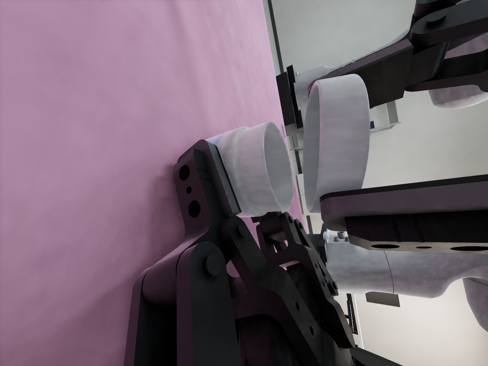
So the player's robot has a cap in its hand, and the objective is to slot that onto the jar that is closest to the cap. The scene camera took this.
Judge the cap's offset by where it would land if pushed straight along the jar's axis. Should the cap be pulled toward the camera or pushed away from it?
pushed
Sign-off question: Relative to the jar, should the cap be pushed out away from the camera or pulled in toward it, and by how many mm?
Out away from the camera, 4.9 mm
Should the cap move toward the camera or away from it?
away
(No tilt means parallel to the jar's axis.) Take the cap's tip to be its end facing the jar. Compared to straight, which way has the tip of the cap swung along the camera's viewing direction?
Toward the camera
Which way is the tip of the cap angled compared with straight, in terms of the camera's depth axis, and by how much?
Toward the camera, 14°
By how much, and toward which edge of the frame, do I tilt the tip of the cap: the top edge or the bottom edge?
11° toward the bottom edge
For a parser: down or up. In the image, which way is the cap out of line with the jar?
up
